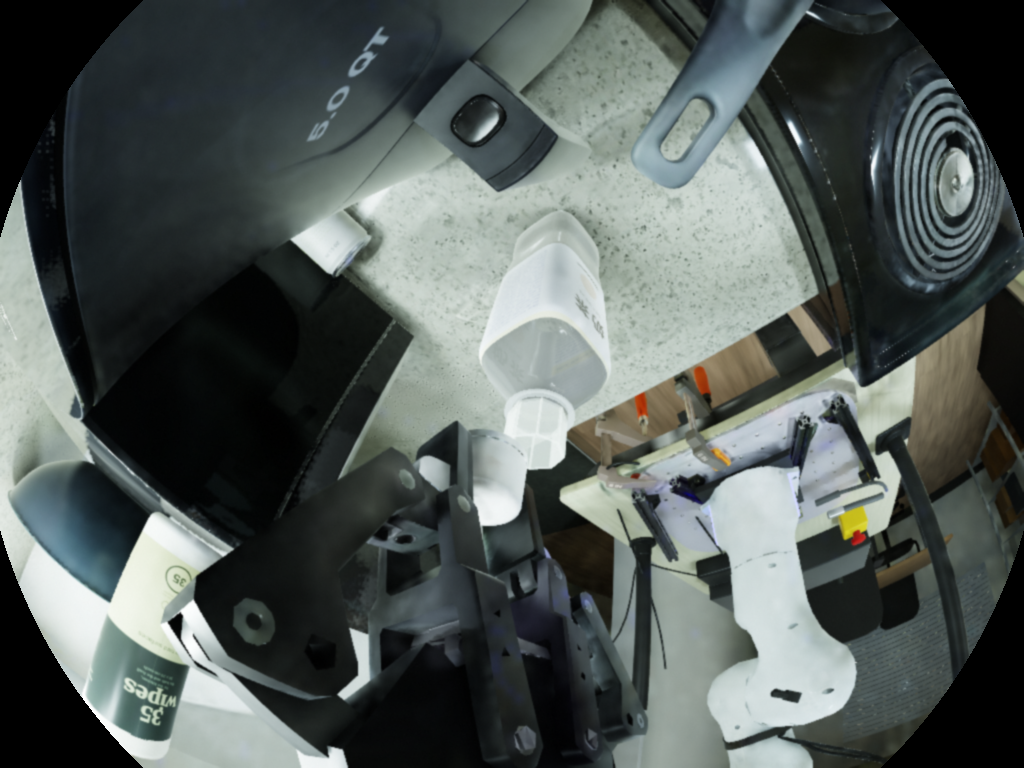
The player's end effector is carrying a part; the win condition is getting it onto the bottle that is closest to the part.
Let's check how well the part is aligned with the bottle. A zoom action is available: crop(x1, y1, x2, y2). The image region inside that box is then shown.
crop(370, 330, 630, 590)
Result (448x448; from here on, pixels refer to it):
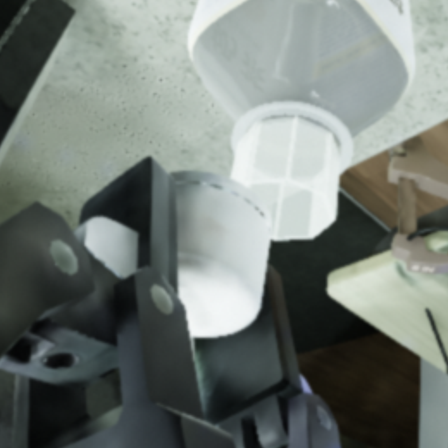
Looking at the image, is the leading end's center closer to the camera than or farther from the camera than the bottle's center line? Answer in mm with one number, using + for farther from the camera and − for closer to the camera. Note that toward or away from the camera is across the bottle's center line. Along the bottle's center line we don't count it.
-4
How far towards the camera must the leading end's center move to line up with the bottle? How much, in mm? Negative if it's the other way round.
-4
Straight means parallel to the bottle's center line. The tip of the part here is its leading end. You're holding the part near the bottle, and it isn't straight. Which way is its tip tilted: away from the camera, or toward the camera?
away
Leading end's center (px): (203, 217)
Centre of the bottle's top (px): (280, 211)
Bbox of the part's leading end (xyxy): [136, 169, 272, 259]
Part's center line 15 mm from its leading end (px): (190, 272)
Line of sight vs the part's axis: 52 degrees
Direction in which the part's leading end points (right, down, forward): [0.15, -0.63, 0.76]
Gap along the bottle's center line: 9 mm
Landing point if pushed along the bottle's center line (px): (210, 187)
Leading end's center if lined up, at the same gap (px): (276, 241)
